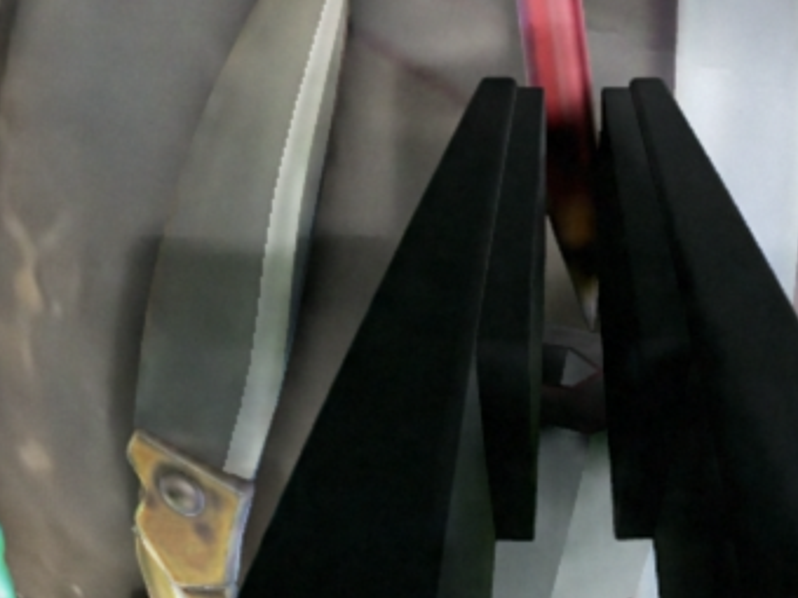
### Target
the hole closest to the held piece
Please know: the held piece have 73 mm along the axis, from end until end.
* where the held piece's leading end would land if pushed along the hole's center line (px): (588, 342)
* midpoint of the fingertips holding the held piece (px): (572, 173)
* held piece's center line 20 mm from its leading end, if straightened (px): (622, 169)
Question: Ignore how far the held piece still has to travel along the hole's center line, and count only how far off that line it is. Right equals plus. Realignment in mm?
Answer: -4.8 mm
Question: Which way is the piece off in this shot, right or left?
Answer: It's off to the right.
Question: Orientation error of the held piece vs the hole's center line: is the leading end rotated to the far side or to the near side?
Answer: far side
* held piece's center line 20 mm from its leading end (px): (570, 169)
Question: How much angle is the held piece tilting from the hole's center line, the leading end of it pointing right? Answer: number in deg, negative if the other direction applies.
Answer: 17
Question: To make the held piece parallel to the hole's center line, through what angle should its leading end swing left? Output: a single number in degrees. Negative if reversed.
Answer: 17
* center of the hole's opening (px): (541, 362)
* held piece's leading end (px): (590, 329)
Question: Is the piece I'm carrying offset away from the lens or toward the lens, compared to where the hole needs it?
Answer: It's offset away from the lens.
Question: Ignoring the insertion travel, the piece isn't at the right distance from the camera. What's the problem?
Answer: It's too far from the camera.
